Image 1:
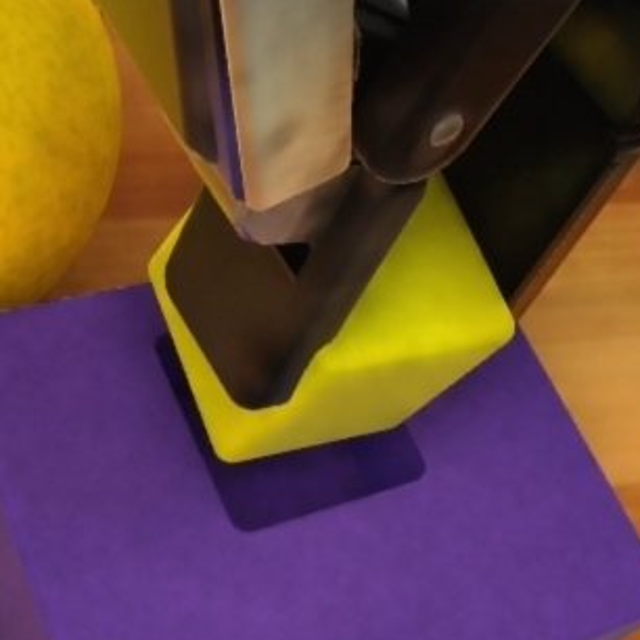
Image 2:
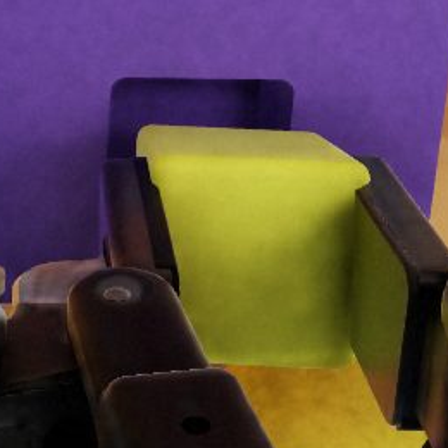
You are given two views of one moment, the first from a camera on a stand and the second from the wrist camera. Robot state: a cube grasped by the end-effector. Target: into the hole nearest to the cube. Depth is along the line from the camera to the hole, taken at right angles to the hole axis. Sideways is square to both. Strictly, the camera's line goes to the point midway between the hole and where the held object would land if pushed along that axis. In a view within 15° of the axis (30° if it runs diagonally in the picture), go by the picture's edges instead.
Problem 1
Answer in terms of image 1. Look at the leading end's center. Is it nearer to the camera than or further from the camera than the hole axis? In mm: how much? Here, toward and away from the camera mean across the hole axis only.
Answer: Further, 1.4 mm

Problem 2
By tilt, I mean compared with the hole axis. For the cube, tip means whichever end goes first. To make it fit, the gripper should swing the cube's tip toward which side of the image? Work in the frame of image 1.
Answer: Right

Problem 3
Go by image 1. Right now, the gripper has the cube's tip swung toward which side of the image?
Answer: Left

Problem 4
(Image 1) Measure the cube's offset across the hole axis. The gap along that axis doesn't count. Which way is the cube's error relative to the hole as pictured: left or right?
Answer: Left

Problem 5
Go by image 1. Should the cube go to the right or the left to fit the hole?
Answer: It should go to the right.
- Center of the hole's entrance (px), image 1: (291, 407)
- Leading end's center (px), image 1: (270, 349)
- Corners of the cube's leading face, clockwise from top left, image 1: (139, 265), (318, 246), (395, 430), (215, 470)
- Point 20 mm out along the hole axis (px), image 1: (342, 328)
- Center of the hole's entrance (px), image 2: (196, 168)
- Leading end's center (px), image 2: (222, 216)
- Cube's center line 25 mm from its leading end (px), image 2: (251, 257)
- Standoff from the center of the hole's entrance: 6.7 mm
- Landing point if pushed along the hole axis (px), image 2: (211, 202)
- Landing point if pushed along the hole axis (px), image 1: (256, 375)

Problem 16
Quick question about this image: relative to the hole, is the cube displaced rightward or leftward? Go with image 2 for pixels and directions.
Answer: It's displaced rightward.
